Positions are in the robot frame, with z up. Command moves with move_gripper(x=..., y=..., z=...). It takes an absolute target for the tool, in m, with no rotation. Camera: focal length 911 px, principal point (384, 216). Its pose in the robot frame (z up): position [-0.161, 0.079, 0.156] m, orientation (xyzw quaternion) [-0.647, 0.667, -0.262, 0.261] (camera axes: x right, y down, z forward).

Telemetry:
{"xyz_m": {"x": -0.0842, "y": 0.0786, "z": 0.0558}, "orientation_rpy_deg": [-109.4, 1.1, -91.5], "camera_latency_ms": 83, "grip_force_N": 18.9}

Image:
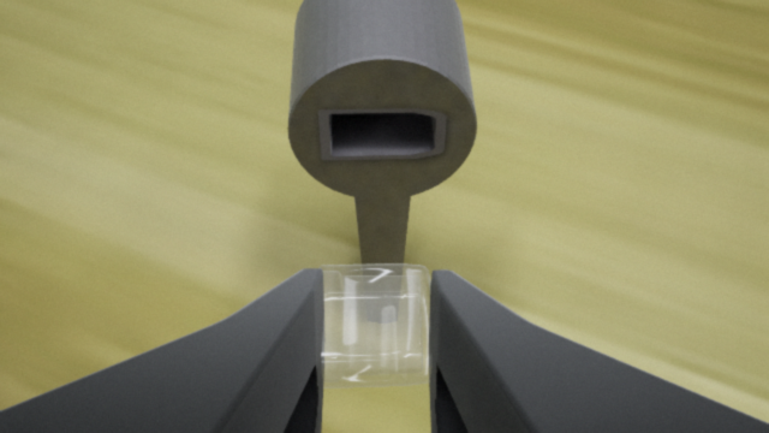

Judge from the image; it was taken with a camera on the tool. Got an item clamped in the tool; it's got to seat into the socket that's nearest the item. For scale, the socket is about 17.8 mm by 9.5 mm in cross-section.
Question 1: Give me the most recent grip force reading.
18.9 N
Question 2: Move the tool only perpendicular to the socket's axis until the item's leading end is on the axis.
move_gripper(x=-0.0842, y=0.0766, z=0.0551)
